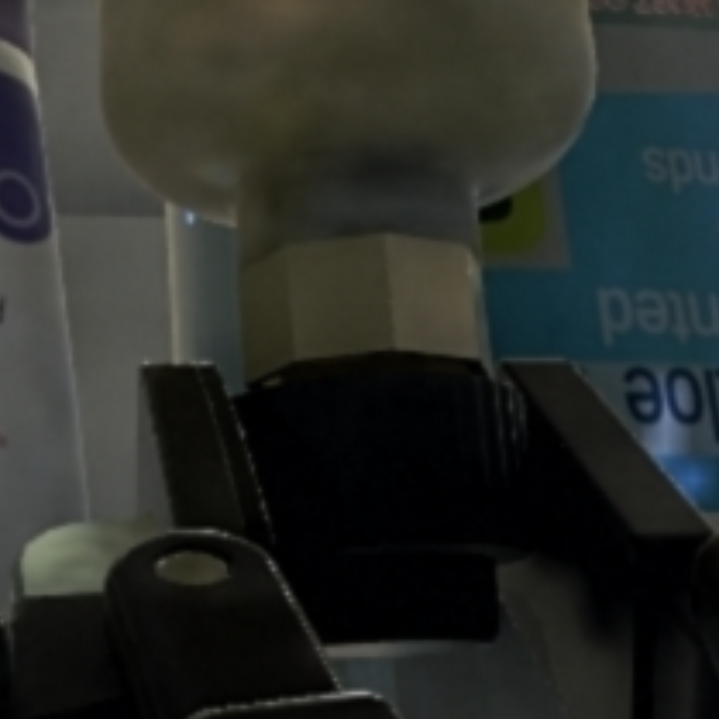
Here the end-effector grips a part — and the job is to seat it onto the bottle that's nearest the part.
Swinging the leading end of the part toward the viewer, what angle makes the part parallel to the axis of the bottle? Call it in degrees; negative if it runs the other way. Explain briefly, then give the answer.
If it were straight, the part would be seen about 76° from end-on
It's seen about 79° from end-on
Its tail end leans 79 - 76 = 3° away from the viewer, so its leading end points toward the viewer
Answer: -3
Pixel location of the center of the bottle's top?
(370, 384)
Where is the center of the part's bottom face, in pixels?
(363, 404)
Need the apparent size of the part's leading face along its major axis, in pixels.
314 px
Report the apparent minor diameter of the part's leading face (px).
60 px
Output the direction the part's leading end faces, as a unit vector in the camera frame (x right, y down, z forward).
[-0.03, -0.92, 0.38]
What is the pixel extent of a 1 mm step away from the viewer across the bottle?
2.9
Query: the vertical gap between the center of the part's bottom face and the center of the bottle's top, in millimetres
1.8 mm
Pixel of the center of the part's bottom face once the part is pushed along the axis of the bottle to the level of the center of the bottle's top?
(362, 384)
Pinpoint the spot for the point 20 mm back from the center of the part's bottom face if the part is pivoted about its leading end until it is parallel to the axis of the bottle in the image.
(384, 640)
